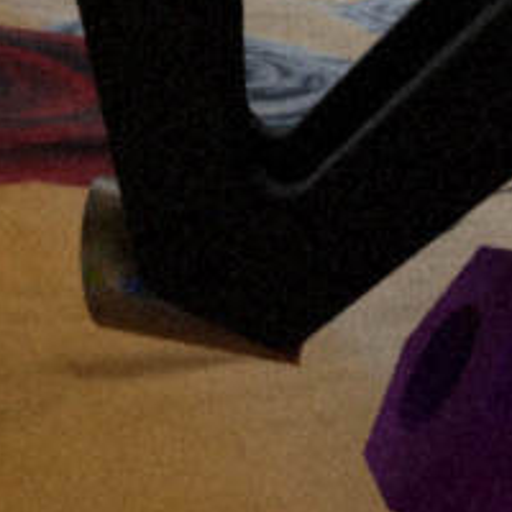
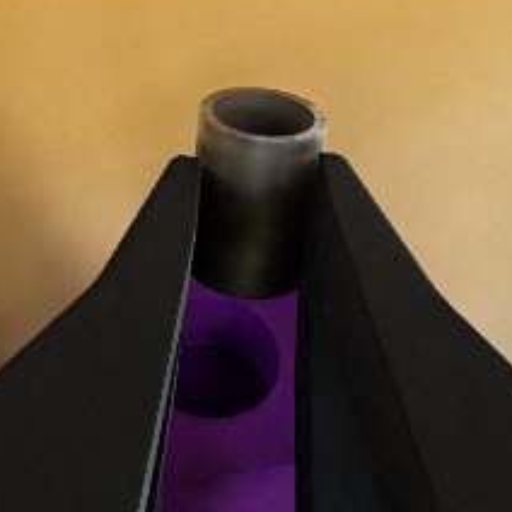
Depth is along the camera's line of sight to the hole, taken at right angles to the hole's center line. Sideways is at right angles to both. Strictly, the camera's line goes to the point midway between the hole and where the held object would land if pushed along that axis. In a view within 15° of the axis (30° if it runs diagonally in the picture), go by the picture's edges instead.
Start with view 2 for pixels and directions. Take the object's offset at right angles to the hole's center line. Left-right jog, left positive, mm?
2.7 mm

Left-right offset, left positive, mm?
-2.7 mm

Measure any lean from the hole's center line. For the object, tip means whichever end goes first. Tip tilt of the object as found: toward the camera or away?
As found, the tip is tilted 20° toward the camera.

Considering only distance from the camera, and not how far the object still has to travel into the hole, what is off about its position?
It is too far from the camera

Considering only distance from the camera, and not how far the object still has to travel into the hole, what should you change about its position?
Move it closer to the camera

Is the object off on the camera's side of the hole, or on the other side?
the other side
